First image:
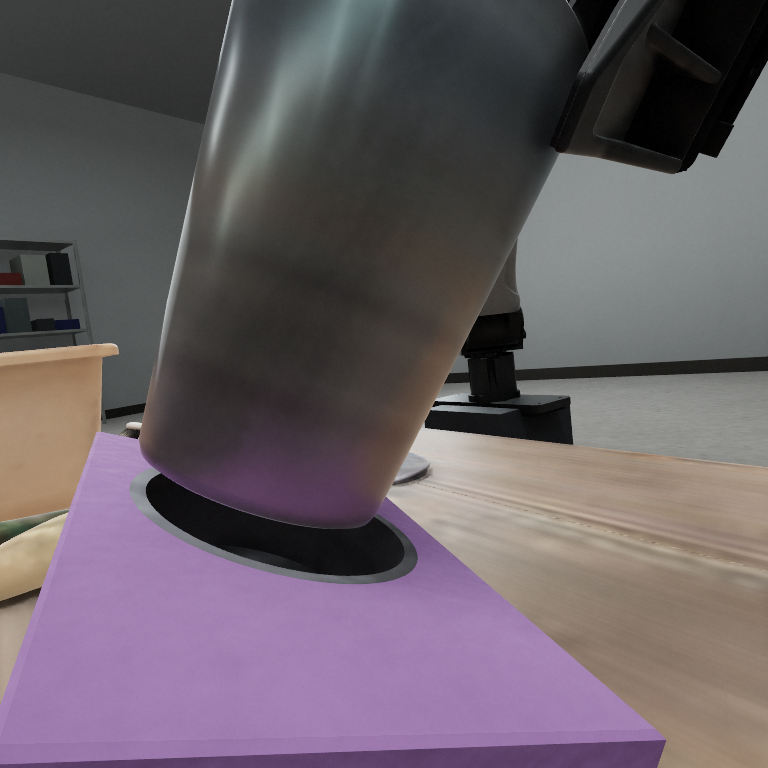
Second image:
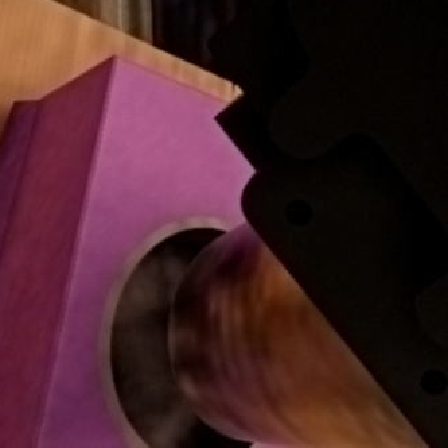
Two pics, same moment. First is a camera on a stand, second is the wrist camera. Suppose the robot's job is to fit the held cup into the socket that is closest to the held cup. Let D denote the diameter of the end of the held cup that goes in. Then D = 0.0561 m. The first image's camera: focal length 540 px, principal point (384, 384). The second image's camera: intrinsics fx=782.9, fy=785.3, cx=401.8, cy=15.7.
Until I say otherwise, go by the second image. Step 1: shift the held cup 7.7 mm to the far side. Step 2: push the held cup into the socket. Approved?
Not yet. That move goes the wrong way. Tilt the held cup's back end 3° to the far side, pivoting on its leading end. Shift the held cup 7.7 mm to the near side. Then slide it straight in.
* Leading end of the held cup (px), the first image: (259, 483)
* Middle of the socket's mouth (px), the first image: (281, 512)
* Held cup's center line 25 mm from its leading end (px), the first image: (299, 373)
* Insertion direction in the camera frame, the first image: [-0.30, 0.95, 0.03]
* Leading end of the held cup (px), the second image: (249, 330)
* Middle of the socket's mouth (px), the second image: (210, 339)
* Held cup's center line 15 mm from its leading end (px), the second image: (285, 323)
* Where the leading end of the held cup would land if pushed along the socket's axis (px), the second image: (233, 334)
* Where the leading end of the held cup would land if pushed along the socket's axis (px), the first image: (251, 511)
